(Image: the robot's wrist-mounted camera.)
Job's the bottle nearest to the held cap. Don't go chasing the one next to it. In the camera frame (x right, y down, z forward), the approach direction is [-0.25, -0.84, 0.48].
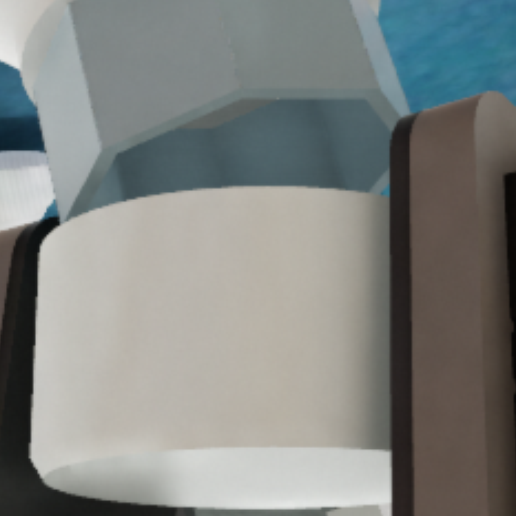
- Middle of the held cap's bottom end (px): [265, 261]
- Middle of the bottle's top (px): [244, 185]
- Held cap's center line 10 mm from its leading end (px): [266, 384]
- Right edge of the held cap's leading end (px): [490, 254]
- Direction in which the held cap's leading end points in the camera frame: [-0.01, -0.93, 0.36]
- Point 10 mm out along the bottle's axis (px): [274, 294]
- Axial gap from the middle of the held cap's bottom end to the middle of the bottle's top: 6.7 mm

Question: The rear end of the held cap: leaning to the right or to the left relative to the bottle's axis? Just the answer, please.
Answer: Left

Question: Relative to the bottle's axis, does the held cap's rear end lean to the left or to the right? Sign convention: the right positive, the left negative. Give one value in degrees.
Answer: -15

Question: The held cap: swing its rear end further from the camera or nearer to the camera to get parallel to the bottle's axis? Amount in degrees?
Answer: 7 degrees nearer

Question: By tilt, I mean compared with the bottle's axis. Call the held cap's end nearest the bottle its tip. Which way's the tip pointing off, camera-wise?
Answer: Toward the camera.

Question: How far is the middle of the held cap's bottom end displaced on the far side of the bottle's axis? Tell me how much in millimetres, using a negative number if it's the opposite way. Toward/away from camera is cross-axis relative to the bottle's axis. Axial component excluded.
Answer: 0.8
